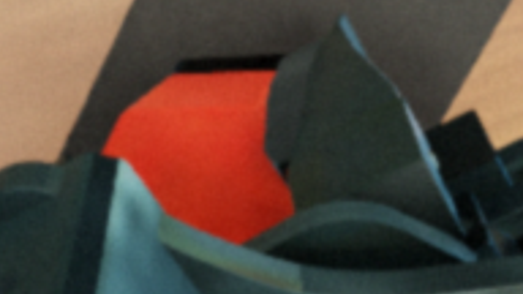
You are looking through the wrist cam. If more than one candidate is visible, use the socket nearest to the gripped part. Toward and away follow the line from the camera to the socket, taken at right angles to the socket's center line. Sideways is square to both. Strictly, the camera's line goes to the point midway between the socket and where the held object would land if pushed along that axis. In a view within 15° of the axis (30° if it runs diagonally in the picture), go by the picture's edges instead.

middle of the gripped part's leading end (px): (234, 167)
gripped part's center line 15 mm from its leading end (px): (217, 196)
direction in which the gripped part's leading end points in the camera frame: [0.11, -0.20, 0.97]
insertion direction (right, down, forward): [0.07, -0.21, 0.97]
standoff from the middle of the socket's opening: 11 mm
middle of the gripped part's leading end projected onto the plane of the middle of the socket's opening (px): (241, 148)
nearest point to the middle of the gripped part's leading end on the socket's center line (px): (233, 166)
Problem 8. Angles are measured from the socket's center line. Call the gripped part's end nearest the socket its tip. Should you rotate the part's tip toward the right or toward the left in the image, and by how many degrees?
Toward the left, 3°
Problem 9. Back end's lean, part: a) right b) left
b
